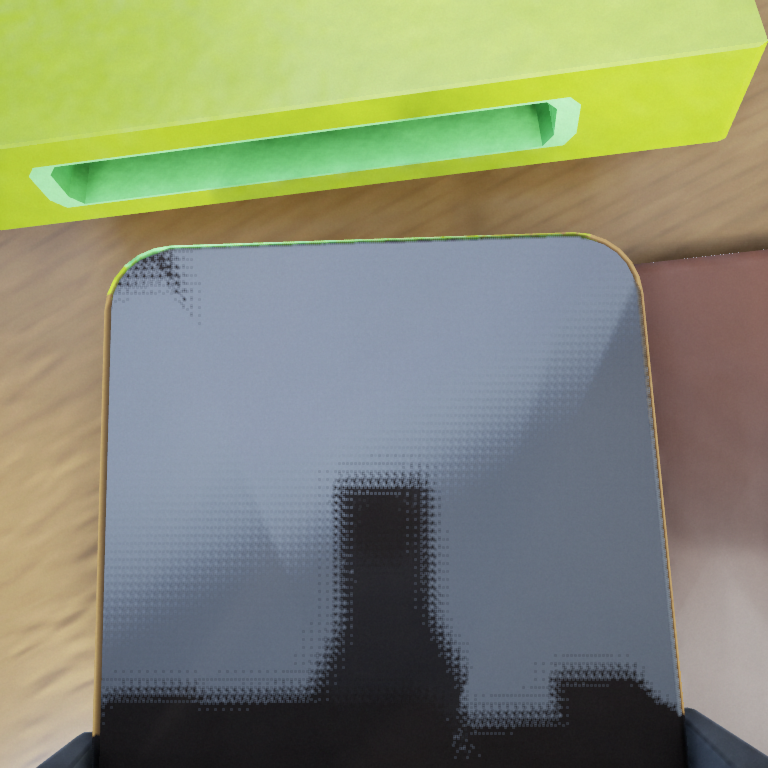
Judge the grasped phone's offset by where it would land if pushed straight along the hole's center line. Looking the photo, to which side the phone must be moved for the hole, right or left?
Left
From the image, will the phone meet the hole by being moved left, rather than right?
Yes
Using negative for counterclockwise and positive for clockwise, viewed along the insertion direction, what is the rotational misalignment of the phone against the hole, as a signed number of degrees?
+7°
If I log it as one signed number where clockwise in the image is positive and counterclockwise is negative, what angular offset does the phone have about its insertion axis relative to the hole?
7°
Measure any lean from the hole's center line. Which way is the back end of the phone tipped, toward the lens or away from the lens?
Away from the lens
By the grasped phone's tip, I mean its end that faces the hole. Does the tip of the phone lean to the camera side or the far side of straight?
It leans to the camera side, by 13°.
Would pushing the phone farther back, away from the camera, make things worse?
Yes
